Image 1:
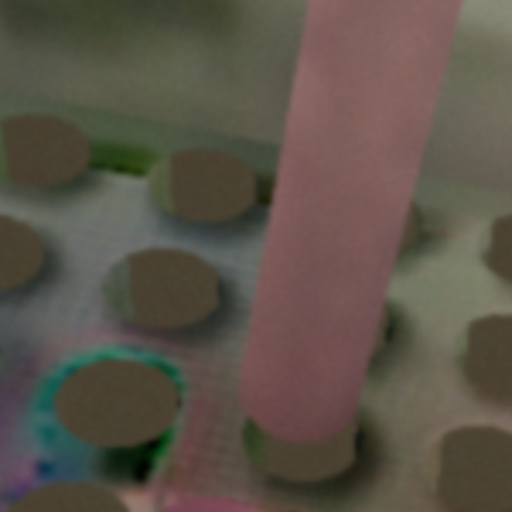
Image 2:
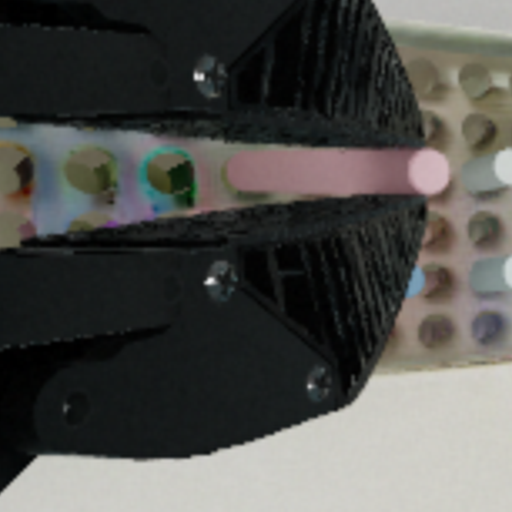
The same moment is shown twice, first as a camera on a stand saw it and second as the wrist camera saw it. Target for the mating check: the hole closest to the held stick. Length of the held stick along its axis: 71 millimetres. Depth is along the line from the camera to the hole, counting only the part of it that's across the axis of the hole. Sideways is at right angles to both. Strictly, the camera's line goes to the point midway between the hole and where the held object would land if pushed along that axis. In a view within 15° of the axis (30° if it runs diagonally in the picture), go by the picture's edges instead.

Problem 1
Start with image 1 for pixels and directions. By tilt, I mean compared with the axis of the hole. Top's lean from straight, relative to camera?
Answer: 8° toward the camera.
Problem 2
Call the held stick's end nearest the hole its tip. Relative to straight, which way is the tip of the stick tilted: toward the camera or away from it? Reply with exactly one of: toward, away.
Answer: away
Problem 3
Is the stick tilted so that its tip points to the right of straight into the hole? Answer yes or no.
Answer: no
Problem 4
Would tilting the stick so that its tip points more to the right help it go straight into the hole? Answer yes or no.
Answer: yes
